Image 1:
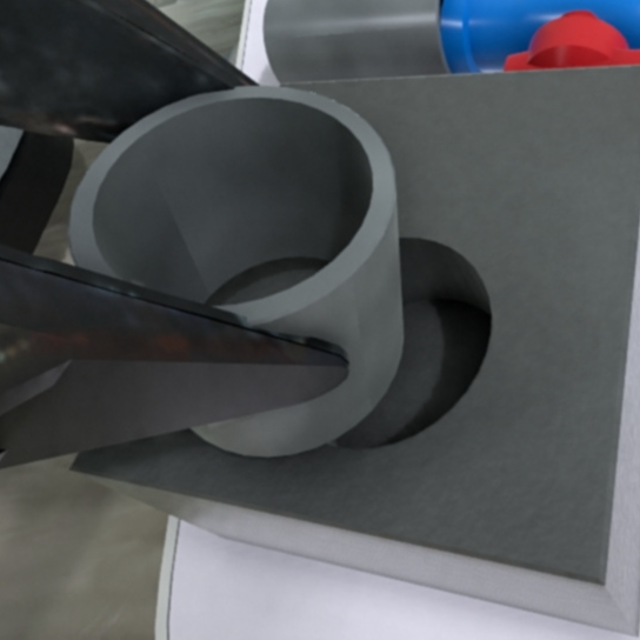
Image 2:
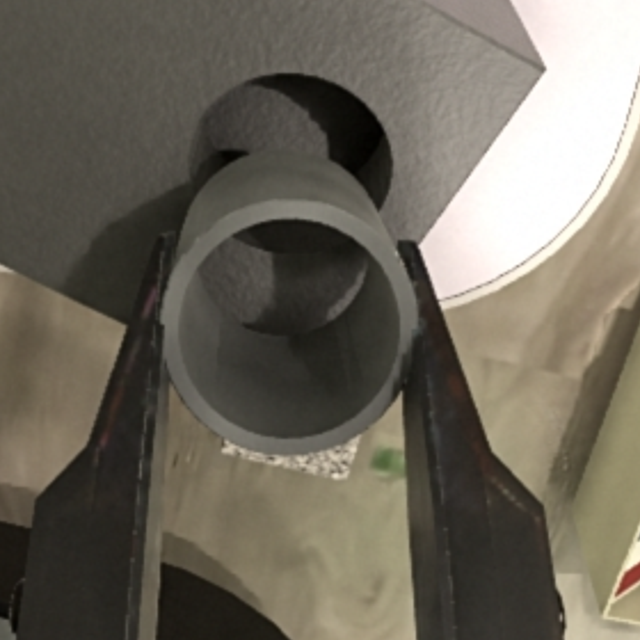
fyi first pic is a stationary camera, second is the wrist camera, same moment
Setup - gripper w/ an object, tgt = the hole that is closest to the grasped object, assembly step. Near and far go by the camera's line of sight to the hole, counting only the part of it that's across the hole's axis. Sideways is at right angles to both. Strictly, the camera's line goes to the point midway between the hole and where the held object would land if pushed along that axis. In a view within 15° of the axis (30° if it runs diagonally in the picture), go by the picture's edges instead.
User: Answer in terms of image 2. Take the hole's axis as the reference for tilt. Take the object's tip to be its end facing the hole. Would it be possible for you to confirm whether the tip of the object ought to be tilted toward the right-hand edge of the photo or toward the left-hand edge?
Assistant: It ought to be tilted toward the right-hand edge.
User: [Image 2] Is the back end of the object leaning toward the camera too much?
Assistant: Yes
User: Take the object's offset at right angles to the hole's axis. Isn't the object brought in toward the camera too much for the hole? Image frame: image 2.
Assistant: No
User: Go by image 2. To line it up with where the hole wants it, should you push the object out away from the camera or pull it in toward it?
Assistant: Pull in
